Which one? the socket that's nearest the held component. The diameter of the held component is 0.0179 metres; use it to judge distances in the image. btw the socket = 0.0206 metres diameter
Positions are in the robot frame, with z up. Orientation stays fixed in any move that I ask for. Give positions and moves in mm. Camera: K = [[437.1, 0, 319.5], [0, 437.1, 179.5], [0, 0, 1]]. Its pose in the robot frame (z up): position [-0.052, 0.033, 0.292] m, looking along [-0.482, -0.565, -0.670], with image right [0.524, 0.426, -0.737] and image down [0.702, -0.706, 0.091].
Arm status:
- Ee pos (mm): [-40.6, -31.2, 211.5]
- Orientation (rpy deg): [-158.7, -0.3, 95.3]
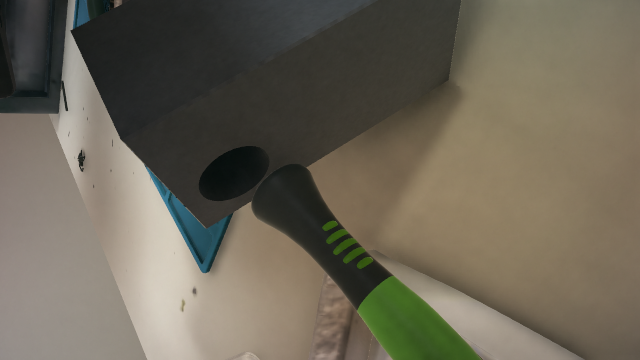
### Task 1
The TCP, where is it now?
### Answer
[-40.6, -31.2, 211.5]
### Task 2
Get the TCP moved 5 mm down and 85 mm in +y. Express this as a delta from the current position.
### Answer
[0.0, 85.0, -5.0]
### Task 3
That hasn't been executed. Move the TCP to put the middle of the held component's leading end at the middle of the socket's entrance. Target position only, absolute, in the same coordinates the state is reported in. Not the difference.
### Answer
[-51.3, -36.8, 216.2]
